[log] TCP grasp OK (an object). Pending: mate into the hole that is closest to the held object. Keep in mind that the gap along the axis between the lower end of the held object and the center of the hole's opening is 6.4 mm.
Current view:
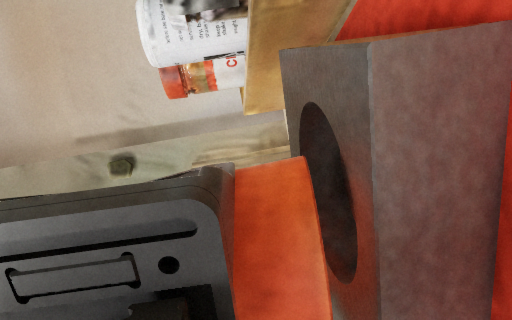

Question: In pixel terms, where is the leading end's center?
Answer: [316, 244]
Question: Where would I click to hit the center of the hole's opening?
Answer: [322, 190]
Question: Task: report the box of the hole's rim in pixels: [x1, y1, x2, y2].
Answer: [299, 102, 357, 284]
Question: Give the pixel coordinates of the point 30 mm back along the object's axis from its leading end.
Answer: [245, 252]
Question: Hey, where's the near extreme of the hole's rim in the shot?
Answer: [348, 176]
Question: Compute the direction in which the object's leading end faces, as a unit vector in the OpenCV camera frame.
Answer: [0.99, -0.14, -0.09]
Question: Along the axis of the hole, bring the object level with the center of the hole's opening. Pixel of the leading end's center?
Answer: [332, 241]
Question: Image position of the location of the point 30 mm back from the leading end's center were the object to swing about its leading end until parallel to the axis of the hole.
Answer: [244, 258]
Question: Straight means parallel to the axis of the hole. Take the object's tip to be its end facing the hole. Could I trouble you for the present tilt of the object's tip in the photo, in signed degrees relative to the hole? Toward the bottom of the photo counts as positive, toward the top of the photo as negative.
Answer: +4°
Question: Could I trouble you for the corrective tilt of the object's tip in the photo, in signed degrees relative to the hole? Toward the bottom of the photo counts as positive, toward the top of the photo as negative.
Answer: -4°
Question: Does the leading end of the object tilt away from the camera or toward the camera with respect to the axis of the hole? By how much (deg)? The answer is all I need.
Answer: Toward, 8°
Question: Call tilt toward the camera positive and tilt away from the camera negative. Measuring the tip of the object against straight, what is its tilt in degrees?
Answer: +8°
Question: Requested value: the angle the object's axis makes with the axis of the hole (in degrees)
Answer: 9°
